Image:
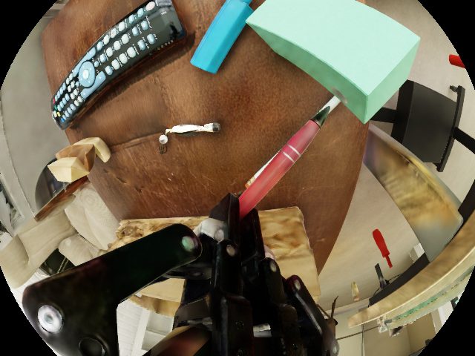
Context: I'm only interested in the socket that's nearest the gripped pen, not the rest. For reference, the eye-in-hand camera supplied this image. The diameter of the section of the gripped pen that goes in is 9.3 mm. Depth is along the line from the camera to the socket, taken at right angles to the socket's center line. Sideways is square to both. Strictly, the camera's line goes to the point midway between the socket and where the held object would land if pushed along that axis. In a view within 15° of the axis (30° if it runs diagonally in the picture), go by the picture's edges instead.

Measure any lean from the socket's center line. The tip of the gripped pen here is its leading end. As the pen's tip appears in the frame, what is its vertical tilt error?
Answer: Tip tilted up
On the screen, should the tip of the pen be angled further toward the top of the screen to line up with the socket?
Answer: No
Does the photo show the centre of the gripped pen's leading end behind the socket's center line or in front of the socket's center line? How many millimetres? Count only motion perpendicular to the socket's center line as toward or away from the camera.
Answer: Can't tell exactly from this view: probably between 2 mm behind and 14 mm behind. I'd look again from closer, or from another side.
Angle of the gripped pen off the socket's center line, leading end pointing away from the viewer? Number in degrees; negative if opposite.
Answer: +18
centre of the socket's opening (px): (339, 95)
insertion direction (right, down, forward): [0.62, -0.61, -0.49]
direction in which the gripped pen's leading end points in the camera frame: [0.64, -0.74, -0.20]
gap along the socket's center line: 8 mm
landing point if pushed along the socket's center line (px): (339, 97)
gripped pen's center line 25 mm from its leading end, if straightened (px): (302, 132)
